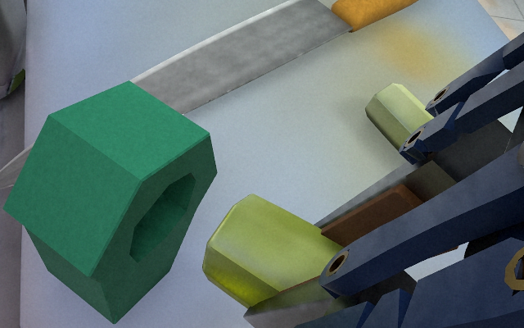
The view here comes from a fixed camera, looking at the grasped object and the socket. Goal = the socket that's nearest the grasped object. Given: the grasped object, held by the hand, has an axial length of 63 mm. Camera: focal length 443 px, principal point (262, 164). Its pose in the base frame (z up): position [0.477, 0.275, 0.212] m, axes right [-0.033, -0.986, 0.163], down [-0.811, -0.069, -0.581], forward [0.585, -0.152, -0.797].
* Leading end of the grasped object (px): (228, 233)
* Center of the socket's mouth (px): (164, 216)
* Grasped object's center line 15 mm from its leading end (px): (266, 257)
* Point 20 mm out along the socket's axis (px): (211, 250)
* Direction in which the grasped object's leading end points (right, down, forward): [-0.83, -0.47, 0.31]
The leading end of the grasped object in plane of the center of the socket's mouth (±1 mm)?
No
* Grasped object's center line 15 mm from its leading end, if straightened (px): (265, 259)
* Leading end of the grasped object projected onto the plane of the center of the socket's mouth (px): (177, 197)
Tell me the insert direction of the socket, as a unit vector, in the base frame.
[0.58, 0.81, 0.00]
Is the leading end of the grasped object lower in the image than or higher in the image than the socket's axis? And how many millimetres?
8 mm higher
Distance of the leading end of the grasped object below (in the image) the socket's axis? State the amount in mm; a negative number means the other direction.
-8
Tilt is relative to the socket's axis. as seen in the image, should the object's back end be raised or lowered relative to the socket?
it should be lowered.
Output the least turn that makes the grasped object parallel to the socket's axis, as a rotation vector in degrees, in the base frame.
[5, -4, 0]
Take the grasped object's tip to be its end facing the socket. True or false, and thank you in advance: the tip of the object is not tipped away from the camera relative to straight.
False
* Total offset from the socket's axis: 8 mm
